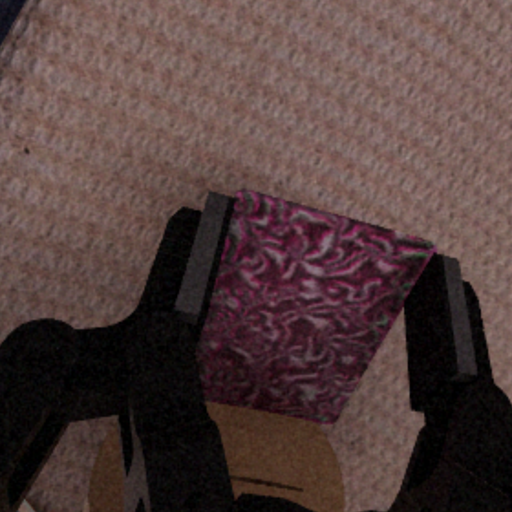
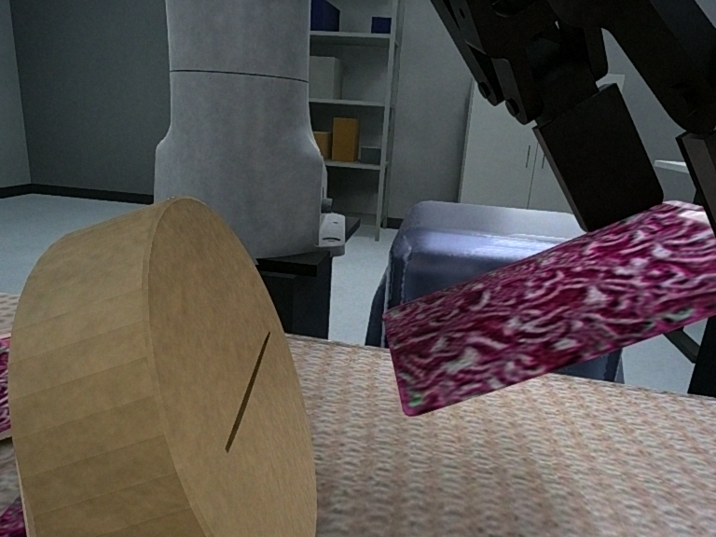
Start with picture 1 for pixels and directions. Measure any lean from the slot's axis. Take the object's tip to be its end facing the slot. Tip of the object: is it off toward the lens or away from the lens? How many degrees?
Away from the lens, 3°
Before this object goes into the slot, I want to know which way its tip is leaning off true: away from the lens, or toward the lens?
Away from the lens
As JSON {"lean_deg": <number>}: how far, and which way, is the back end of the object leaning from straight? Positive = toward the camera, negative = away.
{"lean_deg": 3}
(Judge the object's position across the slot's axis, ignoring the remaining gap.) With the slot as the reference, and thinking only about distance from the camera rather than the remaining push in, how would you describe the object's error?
Further from the camera than the target
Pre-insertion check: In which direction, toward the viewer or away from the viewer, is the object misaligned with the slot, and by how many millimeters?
Away from the viewer, 4.5 mm
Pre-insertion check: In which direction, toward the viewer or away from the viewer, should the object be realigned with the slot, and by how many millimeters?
Toward the viewer, 4.5 mm
